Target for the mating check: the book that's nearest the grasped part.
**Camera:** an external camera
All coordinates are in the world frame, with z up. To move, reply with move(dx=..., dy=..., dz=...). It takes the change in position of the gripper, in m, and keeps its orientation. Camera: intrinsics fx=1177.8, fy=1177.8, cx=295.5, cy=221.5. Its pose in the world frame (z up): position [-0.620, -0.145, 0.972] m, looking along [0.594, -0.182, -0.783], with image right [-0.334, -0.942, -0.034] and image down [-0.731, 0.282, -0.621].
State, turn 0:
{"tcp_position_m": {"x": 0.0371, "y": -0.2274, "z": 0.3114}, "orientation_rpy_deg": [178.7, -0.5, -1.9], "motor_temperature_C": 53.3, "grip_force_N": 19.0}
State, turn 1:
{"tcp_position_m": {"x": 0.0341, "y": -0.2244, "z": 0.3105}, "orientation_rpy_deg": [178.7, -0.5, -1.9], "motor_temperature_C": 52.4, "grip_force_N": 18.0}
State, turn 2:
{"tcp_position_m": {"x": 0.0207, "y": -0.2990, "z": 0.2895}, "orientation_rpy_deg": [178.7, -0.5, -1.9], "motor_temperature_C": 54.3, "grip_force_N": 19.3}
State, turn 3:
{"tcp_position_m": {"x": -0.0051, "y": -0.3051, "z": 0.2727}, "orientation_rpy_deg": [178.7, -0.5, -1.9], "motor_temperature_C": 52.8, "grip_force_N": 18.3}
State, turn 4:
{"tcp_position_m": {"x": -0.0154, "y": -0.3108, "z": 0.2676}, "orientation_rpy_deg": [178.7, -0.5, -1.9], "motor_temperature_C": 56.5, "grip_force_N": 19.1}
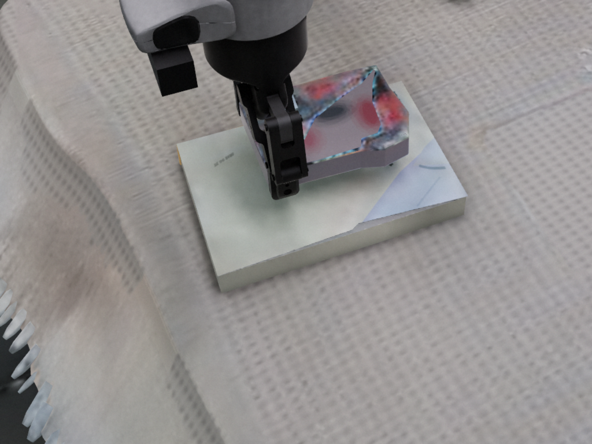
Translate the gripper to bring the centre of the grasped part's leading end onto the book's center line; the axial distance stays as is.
move(dx=-0.0079, dy=0.0158, dz=0.0000)
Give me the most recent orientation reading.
[178.7, -0.5, -1.9]
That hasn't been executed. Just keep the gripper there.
move(dx=0.0000, dy=0.0000, dz=0.0000)
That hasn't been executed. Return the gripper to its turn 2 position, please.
move(dx=0.0361, dy=0.0118, dz=0.0219)
